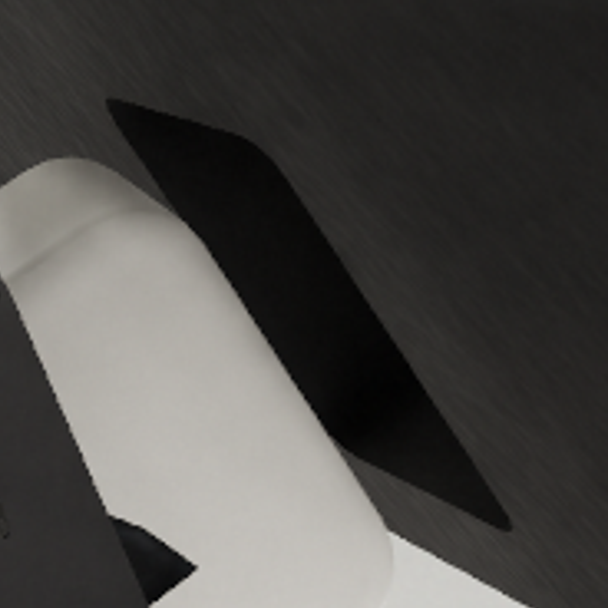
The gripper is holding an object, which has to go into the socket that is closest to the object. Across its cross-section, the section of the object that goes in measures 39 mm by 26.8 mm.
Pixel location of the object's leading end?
[253, 348]
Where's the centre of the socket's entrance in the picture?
[304, 311]
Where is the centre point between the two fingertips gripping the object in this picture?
[1, 492]
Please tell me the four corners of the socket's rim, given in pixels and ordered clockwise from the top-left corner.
[93, 92], [263, 142], [526, 543], [337, 447]
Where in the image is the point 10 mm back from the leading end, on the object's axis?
[148, 423]
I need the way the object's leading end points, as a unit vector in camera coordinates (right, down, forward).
[0.81, -0.57, 0.12]
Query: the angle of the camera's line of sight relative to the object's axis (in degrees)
84
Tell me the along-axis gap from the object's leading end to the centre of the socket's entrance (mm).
5
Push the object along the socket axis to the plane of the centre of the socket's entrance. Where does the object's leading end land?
[300, 304]
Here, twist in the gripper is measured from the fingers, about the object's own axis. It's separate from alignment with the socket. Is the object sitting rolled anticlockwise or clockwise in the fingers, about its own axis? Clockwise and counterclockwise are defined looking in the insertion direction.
Anticlockwise
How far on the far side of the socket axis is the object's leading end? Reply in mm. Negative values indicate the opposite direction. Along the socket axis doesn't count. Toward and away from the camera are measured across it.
-1
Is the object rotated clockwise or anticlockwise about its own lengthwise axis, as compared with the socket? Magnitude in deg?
6 deg anticlockwise
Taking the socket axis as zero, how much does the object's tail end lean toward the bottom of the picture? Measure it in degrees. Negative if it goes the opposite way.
-7
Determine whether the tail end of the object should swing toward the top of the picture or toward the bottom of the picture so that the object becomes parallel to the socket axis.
Down
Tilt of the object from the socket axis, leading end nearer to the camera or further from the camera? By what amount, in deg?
8 deg nearer
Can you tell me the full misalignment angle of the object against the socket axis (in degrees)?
10
